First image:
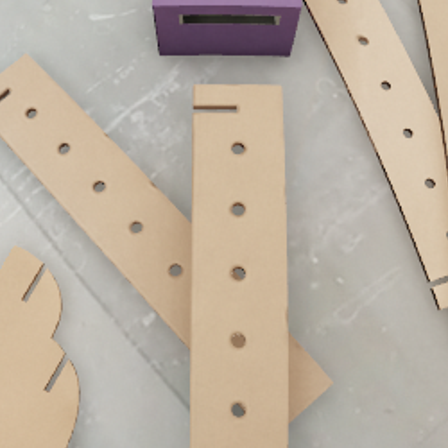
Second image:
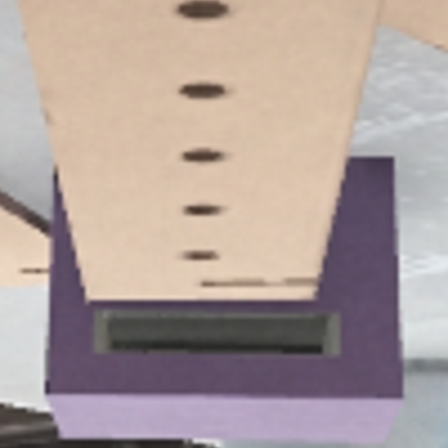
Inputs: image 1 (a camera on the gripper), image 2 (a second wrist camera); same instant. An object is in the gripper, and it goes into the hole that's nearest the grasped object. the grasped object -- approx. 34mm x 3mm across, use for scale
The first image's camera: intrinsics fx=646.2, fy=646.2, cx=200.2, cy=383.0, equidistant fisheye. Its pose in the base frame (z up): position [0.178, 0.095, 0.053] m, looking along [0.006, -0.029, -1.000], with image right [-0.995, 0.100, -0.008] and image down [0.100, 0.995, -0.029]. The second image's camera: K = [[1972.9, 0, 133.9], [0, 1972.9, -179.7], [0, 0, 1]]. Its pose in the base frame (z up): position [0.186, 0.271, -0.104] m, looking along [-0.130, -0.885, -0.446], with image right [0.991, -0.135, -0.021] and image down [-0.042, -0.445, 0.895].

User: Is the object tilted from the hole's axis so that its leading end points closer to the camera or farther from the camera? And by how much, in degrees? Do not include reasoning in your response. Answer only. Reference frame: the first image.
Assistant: Farther, 1 degree

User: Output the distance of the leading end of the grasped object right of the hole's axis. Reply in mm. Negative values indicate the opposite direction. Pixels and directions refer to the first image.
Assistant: 2.5

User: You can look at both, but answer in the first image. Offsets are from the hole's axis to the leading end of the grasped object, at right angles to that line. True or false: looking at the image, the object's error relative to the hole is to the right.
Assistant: True

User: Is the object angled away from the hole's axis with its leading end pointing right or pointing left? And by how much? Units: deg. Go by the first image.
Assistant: 0 degrees

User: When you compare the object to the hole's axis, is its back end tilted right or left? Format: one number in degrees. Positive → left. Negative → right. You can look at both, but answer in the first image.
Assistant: 0

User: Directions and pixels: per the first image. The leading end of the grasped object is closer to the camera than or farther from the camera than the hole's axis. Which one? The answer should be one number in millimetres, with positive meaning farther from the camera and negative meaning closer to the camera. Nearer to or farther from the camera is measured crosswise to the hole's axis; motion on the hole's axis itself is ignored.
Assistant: -0.4

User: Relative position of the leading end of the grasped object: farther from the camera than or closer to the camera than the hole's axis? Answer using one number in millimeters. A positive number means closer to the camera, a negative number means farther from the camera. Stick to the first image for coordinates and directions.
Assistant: 0.4

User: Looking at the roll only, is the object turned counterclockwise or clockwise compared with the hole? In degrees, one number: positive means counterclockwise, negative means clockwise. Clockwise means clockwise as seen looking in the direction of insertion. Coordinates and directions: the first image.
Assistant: 1
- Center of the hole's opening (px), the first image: (229, 19)
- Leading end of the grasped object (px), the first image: (237, 86)
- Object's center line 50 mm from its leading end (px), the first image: (238, 207)
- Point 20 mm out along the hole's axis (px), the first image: (230, 60)
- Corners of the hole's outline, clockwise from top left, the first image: (182, 15), (276, 16), (275, 24), (183, 23)
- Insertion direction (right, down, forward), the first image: [0.00, -1.00, 0.03]
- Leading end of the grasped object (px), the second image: (200, 289)
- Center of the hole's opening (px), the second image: (216, 332)
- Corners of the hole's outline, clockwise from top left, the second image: (103, 311), (329, 314), (330, 353), (102, 351)
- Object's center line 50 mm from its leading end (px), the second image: (200, 201)
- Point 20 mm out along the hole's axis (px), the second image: (216, 305)
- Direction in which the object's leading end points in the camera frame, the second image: [0.03, 0.44, 0.90]
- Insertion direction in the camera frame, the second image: [0.04, 0.45, 0.89]
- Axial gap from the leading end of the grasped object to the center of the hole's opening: 32.3 mm
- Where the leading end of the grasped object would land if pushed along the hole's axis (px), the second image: (201, 335)
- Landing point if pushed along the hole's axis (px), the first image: (235, 18)

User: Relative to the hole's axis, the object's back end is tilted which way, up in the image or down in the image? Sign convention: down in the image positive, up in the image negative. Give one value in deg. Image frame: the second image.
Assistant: 1
